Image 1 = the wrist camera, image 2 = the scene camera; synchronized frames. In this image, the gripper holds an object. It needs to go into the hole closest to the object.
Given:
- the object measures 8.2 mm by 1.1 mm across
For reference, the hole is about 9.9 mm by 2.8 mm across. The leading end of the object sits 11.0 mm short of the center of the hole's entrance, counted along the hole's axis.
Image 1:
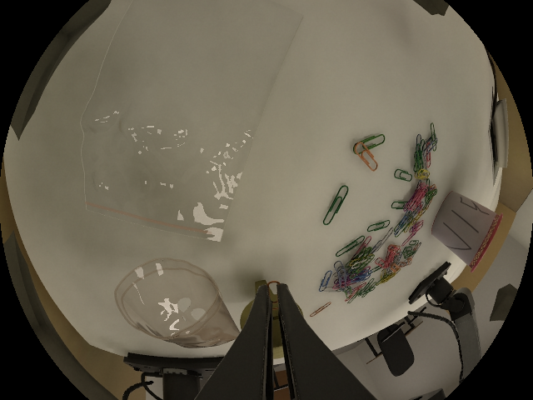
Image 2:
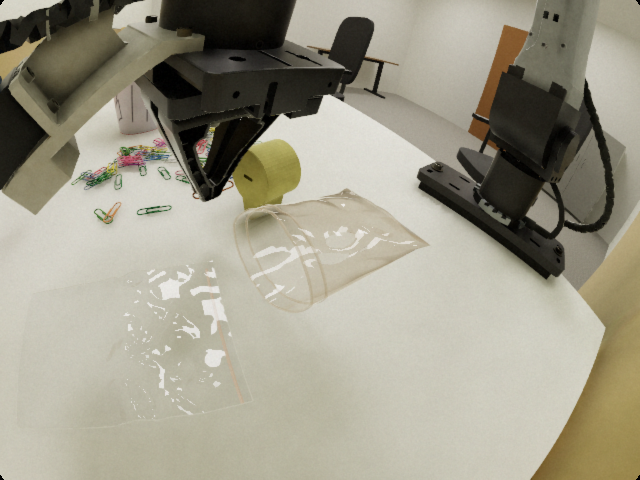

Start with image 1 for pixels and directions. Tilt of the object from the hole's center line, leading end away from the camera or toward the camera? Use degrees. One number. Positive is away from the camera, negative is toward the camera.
2
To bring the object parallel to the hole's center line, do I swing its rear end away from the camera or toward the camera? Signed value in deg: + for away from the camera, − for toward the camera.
2
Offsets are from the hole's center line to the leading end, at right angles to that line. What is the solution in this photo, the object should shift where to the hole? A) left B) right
A
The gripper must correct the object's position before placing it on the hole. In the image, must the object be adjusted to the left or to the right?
To the left
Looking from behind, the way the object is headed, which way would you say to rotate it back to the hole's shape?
Counterclockwise.
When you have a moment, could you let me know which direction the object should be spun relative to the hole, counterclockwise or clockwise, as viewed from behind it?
Counterclockwise
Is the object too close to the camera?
No.
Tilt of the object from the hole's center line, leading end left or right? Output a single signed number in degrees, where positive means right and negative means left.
0
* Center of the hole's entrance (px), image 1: (271, 319)
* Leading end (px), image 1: (275, 309)
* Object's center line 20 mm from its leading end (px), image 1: (273, 293)
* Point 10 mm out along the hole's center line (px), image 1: (270, 312)
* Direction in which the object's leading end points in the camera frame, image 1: [0.08, 0.87, 0.48]
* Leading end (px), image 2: (232, 182)
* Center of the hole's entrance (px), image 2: (248, 178)
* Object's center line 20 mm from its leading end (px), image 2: (208, 191)
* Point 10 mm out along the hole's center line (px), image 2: (236, 182)
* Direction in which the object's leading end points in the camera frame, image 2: [0.63, -0.41, 0.66]
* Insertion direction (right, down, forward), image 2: [0.63, -0.44, 0.64]
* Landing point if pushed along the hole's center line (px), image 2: (245, 177)
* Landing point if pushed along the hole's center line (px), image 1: (275, 316)
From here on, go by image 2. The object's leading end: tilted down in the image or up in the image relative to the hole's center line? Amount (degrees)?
1° down
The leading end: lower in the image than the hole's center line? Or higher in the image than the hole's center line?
Higher
